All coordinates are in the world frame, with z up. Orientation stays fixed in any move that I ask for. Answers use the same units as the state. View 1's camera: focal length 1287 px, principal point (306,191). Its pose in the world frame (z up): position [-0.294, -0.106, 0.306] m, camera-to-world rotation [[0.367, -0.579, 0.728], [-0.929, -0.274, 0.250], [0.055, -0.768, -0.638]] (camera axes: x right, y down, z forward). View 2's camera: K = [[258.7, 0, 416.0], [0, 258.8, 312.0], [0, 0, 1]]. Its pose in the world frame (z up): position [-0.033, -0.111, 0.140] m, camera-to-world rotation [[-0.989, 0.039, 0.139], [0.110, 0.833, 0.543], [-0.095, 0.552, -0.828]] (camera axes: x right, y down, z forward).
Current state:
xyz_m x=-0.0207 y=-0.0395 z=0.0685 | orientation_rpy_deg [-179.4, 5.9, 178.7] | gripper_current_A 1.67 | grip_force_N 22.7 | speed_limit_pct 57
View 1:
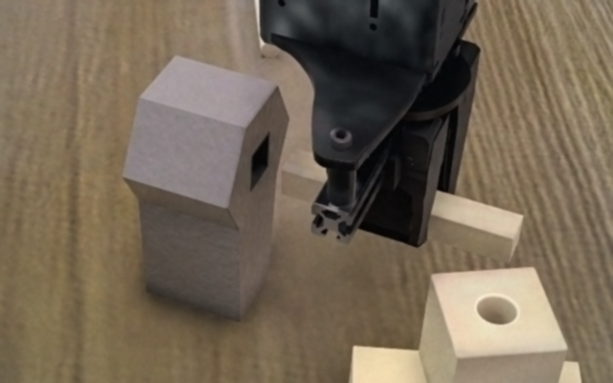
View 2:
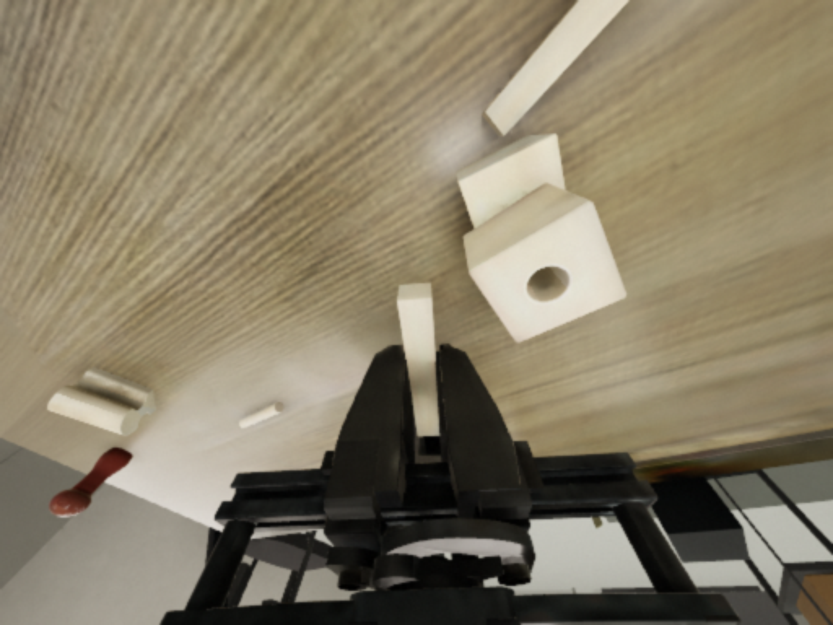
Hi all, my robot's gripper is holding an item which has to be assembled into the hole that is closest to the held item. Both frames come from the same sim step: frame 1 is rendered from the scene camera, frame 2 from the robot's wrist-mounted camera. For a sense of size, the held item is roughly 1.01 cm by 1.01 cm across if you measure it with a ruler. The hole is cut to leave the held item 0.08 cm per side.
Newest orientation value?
[-179.4, 5.9, 178.7]
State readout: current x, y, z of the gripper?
x=-0.0207 y=-0.0395 z=0.0685
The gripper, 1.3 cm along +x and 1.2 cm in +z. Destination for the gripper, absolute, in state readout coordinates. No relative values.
x=-0.0077 y=-0.0395 z=0.0805
